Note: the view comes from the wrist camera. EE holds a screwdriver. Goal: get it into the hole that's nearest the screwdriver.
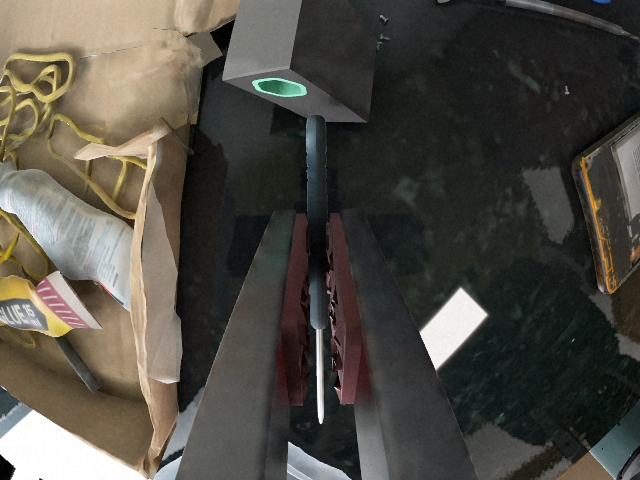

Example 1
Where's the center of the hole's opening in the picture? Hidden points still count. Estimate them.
(279, 88)
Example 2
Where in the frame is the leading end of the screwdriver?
(316, 116)
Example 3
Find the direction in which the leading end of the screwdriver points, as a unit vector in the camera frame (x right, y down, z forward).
[-0.01, -0.99, -0.12]
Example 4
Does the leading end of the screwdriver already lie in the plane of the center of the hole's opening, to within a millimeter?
no
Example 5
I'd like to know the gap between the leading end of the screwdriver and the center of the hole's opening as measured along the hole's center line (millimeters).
5.2
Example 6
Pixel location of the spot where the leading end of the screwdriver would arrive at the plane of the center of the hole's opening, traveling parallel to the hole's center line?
(318, 96)
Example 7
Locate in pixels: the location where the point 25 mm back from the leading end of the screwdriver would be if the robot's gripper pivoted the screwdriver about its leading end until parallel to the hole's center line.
(302, 219)
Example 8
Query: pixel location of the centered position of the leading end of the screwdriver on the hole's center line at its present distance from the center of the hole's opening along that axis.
(276, 108)
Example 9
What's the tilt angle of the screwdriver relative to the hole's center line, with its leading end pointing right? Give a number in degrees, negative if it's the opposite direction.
-8
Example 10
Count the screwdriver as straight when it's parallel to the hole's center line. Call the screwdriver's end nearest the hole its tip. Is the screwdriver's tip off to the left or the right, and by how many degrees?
The left, 8°
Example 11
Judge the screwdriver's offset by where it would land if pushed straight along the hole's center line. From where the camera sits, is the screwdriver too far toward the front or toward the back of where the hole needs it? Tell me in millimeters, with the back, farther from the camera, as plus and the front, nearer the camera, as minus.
+2.6 mm
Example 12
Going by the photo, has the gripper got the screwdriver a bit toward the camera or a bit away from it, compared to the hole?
A bit away from the camera, 2.6 mm.
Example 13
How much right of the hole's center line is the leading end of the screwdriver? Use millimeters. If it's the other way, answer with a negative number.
9.4
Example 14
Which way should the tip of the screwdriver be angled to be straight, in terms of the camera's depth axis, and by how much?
Toward the camera, 3°
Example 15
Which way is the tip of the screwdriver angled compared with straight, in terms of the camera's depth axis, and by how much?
Away from the camera, 3°
